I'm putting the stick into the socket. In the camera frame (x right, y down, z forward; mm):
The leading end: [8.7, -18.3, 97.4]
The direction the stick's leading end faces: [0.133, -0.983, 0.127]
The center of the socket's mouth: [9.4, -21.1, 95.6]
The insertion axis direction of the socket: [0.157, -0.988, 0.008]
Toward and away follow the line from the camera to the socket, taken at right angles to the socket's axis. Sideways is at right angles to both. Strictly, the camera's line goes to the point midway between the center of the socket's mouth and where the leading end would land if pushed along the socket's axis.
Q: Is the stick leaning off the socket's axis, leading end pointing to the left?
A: Yes

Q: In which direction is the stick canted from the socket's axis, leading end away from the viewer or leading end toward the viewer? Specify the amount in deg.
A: 6.8° away

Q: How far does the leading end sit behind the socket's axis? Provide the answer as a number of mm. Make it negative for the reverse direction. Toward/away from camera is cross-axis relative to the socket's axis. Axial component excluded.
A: 2

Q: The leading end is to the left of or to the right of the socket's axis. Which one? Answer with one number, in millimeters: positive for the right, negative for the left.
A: 0
